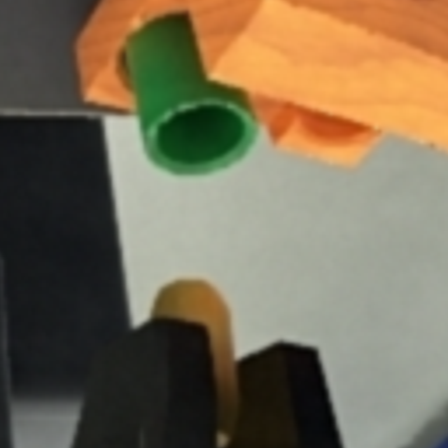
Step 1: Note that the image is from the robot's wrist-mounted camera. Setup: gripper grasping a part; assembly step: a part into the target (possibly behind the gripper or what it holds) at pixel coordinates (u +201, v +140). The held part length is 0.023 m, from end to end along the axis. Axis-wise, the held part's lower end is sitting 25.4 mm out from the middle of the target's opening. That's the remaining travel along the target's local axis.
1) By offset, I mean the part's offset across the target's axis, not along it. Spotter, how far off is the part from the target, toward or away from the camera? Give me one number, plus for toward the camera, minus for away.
-1.7 mm

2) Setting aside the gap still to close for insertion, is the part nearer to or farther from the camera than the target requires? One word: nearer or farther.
farther

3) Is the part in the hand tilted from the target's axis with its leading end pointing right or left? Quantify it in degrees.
6° right

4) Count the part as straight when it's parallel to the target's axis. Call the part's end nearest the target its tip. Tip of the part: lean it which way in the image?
Left

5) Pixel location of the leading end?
(186, 292)

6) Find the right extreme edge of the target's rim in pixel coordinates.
(250, 130)

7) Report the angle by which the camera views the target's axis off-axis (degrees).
50

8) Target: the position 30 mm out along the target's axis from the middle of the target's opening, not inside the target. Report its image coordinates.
(240, 304)

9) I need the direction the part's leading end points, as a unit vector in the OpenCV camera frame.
[-0.05, -0.88, 0.48]

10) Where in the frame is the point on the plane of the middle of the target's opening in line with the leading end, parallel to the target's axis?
(159, 156)

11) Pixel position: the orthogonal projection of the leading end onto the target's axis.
(233, 276)
